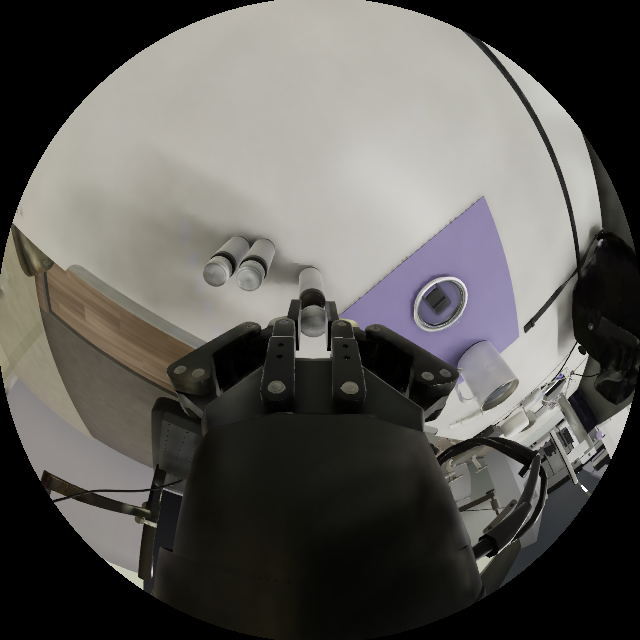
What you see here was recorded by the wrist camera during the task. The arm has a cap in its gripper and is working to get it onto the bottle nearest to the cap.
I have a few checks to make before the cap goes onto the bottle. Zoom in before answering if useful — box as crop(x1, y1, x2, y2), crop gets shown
crop(250, 270, 350, 370)
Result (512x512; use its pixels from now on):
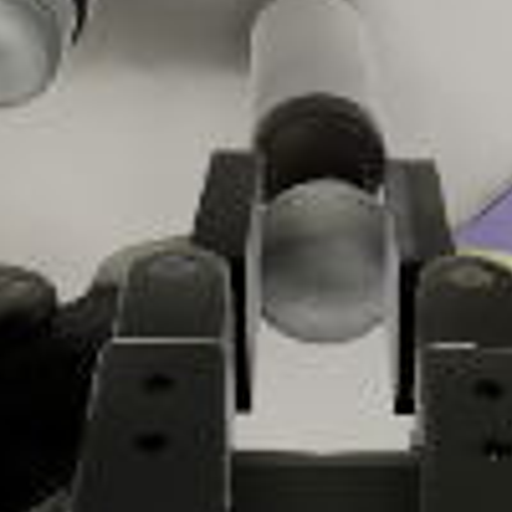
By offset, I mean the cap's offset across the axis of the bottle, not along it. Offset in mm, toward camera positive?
1.9 mm
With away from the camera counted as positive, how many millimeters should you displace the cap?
1.9 mm
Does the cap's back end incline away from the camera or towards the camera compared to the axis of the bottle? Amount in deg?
away, 2°
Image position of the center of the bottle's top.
(320, 198)
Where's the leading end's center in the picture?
(325, 237)
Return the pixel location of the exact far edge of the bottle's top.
(323, 238)
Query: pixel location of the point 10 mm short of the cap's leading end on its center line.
(324, 278)
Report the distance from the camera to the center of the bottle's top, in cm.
18.7 cm
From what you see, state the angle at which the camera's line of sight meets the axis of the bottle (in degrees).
32°
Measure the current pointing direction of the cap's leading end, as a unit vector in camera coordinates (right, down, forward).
[-0.01, -0.61, 0.79]
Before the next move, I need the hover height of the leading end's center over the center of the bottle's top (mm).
14.3 mm
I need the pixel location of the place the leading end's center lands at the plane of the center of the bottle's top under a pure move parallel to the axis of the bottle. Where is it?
(321, 188)
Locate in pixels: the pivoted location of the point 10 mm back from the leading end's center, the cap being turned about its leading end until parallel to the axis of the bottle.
(328, 276)
